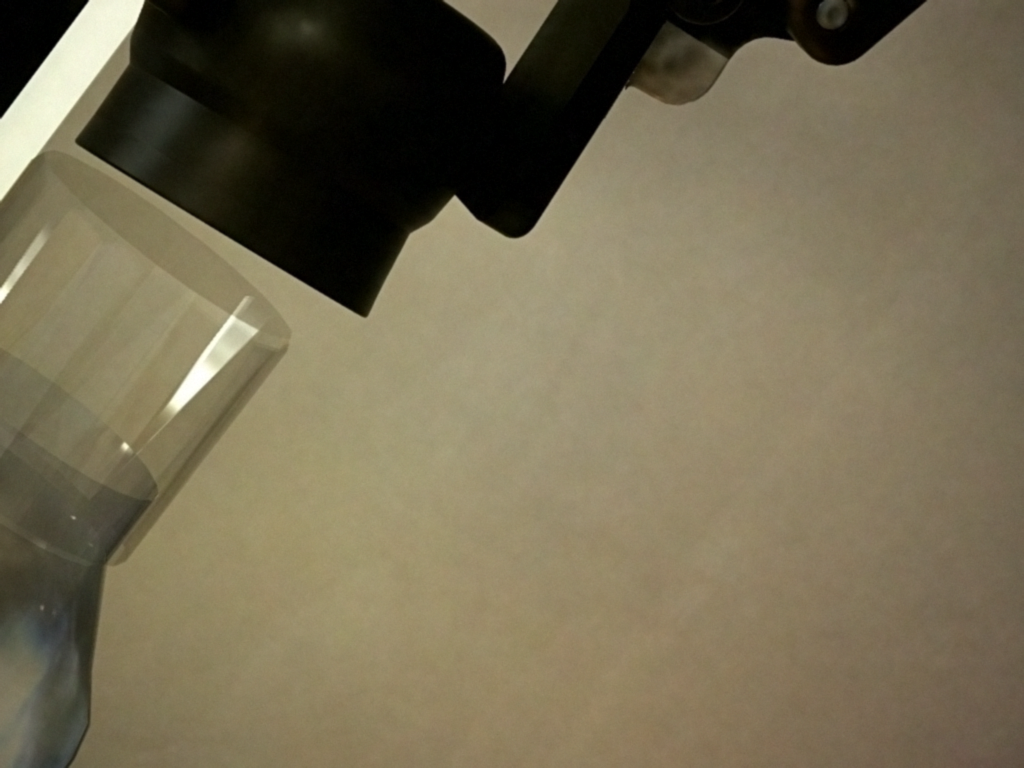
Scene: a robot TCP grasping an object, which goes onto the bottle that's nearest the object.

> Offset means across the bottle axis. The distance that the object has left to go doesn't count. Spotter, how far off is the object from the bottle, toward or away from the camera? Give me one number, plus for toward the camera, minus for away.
-2.8 mm
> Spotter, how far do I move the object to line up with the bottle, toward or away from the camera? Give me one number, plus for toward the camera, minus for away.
+2.8 mm
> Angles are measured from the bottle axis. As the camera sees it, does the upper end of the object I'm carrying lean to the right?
No
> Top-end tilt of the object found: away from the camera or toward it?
The top end is tilted 7.5° away from the camera.
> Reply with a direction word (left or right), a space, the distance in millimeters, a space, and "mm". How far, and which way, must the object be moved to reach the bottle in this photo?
left 4.7 mm
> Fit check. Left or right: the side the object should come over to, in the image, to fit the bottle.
Left
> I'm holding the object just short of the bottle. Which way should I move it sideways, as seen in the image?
Left.
